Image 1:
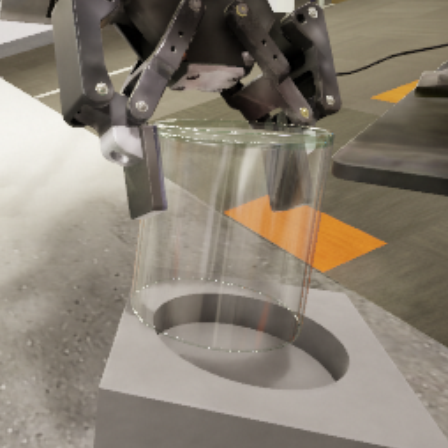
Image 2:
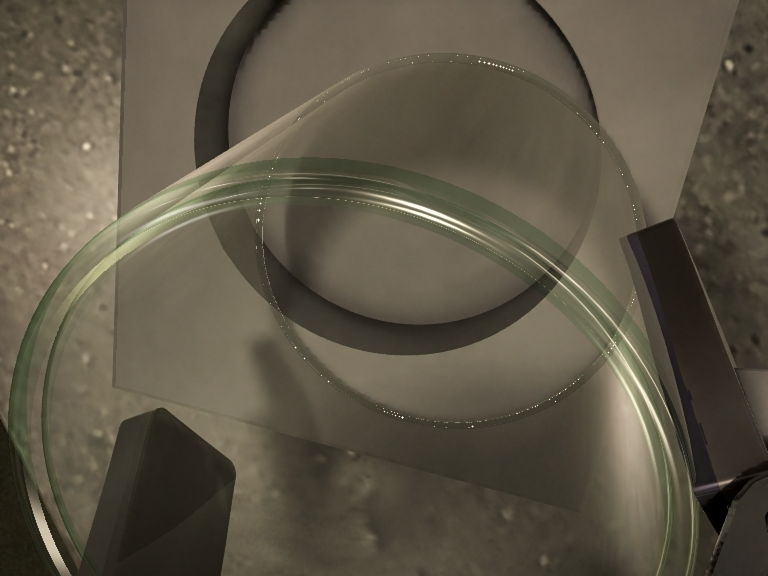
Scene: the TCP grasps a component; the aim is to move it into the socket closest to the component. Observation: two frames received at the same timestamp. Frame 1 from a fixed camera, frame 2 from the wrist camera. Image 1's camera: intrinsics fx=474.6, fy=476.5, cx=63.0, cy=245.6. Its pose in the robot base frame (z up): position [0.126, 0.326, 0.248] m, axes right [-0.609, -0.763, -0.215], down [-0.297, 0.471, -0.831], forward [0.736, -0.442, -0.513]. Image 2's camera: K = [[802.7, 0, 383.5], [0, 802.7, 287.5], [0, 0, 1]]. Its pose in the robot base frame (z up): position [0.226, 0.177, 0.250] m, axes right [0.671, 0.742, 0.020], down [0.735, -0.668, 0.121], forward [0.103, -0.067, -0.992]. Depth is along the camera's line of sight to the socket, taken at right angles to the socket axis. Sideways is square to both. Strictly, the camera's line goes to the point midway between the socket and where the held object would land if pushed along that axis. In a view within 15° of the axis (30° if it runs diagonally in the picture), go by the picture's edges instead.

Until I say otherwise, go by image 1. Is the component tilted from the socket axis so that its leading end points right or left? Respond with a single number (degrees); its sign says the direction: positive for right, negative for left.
1.4
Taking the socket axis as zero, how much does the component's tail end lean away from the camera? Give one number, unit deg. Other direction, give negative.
0.5
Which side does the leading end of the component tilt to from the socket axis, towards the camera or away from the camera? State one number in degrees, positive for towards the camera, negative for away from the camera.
0.5
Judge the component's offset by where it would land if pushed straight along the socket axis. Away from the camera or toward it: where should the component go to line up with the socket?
Toward it
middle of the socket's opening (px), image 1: (245, 332)
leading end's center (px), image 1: (211, 311)
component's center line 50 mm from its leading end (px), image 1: (226, 214)
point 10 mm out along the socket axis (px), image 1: (249, 313)
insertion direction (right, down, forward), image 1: [-0.05, 0.94, 0.34]
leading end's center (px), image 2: (442, 254)
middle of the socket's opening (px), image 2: (386, 165)
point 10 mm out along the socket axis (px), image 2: (374, 176)
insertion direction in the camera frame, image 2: [0.23, -0.34, 0.91]
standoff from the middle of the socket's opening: 0.7 mm
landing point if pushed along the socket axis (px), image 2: (442, 253)
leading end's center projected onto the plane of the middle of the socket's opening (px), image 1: (211, 312)
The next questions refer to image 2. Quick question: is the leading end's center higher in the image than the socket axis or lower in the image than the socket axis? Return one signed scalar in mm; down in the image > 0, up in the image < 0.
17.9
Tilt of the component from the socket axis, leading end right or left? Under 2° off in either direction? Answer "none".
none
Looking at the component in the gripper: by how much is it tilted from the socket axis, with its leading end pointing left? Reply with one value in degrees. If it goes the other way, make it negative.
1.2
